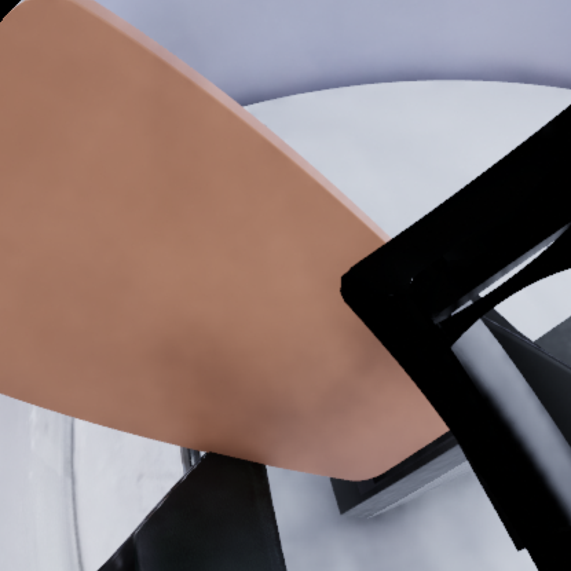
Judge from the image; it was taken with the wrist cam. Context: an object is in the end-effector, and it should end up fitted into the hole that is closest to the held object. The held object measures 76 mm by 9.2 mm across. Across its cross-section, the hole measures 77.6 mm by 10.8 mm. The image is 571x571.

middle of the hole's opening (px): [441, 428]
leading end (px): [435, 427]
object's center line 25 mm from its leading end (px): [398, 411]
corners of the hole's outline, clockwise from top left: [367, 463], [515, 364], [529, 386], [374, 484]
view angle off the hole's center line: 31 deg
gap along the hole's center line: 8.1 mm
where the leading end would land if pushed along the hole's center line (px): [444, 431]
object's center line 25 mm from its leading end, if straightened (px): [399, 410]
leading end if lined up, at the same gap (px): [431, 423]
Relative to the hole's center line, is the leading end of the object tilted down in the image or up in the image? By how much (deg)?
1 deg up
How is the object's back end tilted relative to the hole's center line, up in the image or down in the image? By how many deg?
1 deg down
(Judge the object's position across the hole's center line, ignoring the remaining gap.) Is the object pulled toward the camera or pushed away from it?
pulled
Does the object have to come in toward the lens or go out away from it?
out
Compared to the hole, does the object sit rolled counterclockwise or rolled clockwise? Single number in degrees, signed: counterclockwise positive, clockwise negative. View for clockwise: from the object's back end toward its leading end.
0
